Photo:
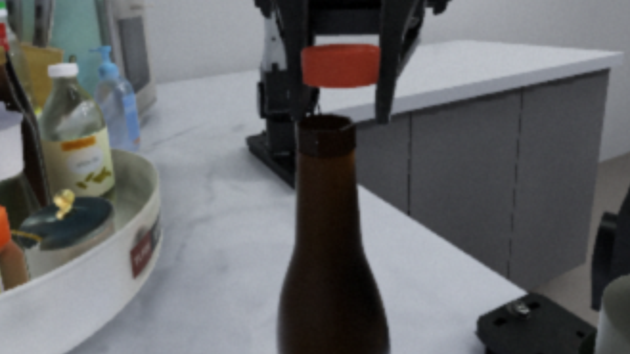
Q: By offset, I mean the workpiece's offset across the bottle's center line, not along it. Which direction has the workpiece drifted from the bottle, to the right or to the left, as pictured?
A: It has drifted to the right.
